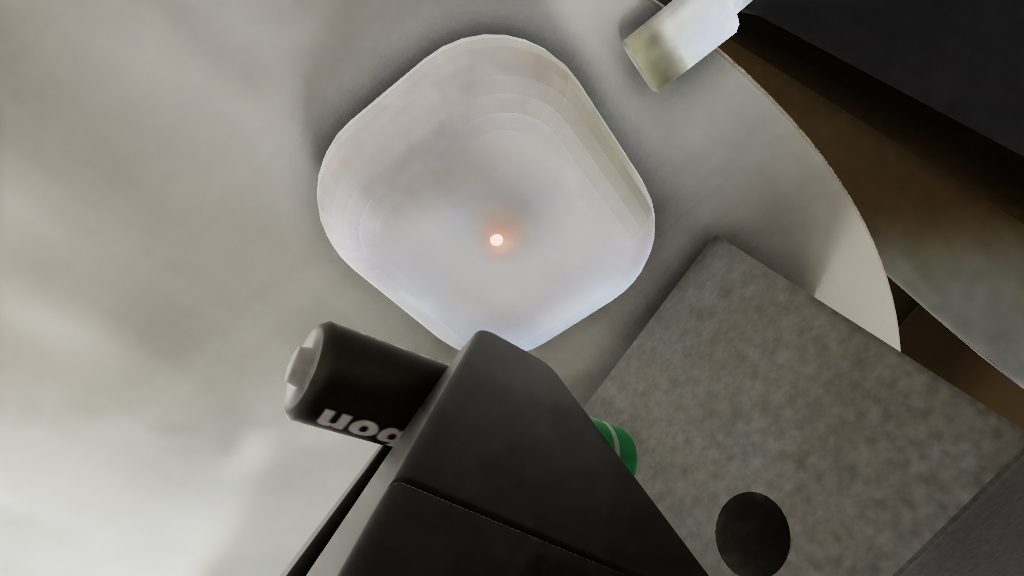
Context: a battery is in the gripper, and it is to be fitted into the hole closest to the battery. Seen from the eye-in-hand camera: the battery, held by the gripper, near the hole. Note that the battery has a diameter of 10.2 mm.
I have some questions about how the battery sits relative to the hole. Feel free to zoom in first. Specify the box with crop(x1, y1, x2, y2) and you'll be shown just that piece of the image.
crop(490, 206, 860, 576)
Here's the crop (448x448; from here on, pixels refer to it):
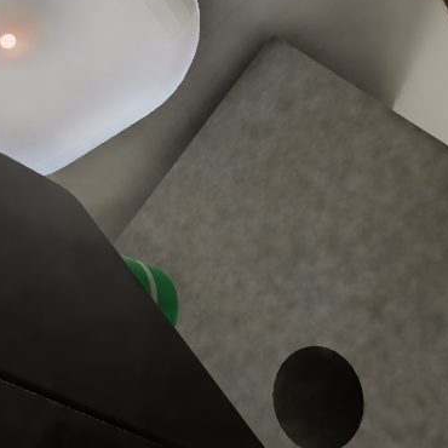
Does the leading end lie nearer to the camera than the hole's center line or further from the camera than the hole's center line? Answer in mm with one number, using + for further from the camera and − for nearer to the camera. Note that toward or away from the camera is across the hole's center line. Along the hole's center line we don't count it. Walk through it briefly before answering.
Leading end at [147, 313], hole at [315, 397]
Gap along the axis ≈ 31.8 mm
Pushed straight in, it lands at [314, 369]
Its miss has a component of 6.1 px further from the camera
Scale that way ≈ 7.03 px/mm
Offset = 6.1 / 7.03 = 0.9 mm
Answer: +0.9
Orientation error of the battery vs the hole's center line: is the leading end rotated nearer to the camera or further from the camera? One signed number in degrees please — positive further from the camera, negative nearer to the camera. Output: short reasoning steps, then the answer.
If it were straight, the battery would be seen about 46° from end-on
It's seen about 46° from end-on
Its rear end leans 46 - 46 = 0°
Answer: 0
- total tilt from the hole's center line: 1°
